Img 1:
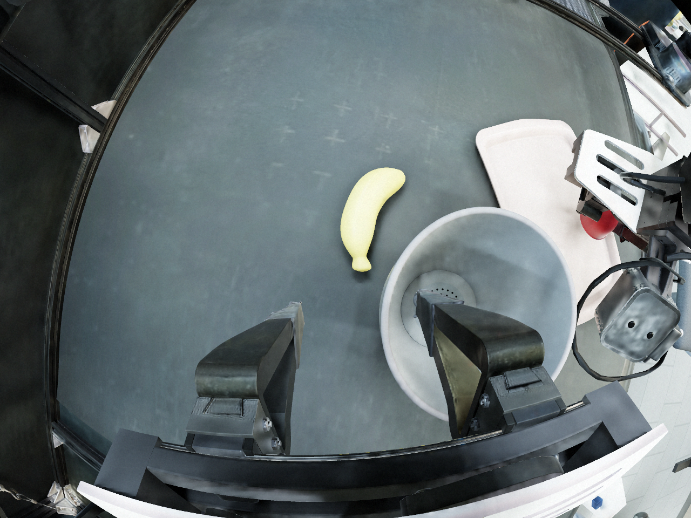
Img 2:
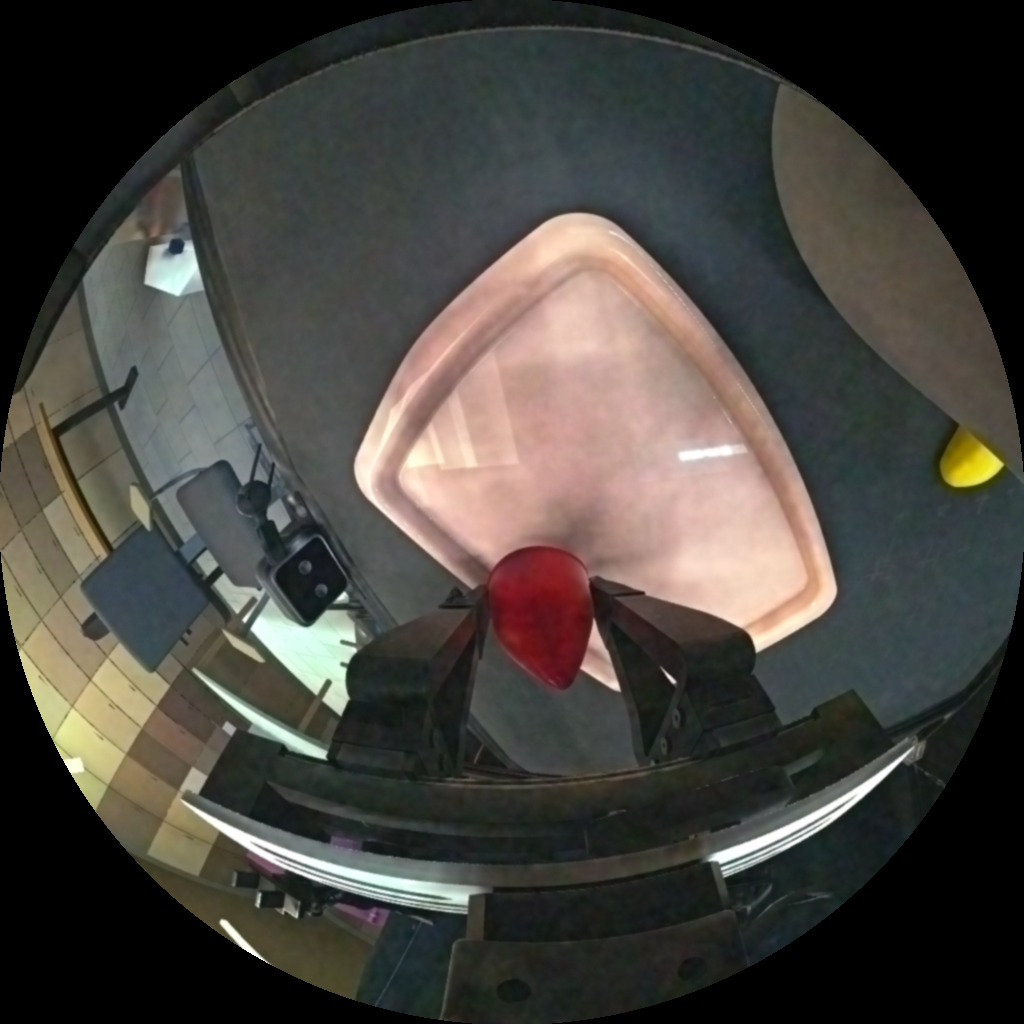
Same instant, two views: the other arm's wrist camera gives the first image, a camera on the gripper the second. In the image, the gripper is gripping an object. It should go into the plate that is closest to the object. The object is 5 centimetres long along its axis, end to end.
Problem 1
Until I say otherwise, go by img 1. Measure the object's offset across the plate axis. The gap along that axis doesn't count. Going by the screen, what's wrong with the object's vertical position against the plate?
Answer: It's low

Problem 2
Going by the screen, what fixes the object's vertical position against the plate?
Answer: Bring it higher

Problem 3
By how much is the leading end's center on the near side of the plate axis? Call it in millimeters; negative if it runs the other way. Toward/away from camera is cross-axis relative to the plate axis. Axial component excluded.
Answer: -31

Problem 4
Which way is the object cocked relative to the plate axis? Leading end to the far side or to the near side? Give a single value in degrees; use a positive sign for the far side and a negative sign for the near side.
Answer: 10.6

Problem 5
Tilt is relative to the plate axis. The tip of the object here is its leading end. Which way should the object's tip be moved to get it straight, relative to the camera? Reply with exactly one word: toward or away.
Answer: toward

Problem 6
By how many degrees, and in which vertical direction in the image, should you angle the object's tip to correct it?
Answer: 9.9° up

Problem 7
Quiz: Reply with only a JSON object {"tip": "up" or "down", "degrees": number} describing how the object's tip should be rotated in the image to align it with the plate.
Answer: {"tip": "up", "degrees": 9.9}

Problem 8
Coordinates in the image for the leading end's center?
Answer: (594, 220)

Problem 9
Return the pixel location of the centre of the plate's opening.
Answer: (565, 214)

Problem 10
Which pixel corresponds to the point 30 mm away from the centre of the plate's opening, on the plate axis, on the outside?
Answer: (582, 207)

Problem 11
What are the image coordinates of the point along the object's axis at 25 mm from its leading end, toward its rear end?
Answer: (605, 212)

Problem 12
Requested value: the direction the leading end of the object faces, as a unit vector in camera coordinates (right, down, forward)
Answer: [0.25, 0.23, 0.94]

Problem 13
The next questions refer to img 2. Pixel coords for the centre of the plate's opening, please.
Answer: (624, 554)

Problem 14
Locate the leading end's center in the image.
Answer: (539, 583)

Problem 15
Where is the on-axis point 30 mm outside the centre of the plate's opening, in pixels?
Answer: (625, 609)

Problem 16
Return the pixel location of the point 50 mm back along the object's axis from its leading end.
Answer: (551, 691)

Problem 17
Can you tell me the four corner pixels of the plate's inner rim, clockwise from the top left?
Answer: (584, 217), (830, 602), (621, 694), (355, 485)

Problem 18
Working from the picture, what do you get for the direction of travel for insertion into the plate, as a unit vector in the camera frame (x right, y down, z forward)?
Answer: [0.23, -0.56, 0.80]

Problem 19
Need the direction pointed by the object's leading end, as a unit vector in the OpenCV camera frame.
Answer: [-0.02, -0.55, 0.83]

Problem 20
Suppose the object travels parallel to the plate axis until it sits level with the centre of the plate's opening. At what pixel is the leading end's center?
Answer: (544, 564)

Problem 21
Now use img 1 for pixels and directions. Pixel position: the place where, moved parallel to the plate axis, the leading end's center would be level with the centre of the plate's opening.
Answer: (587, 222)
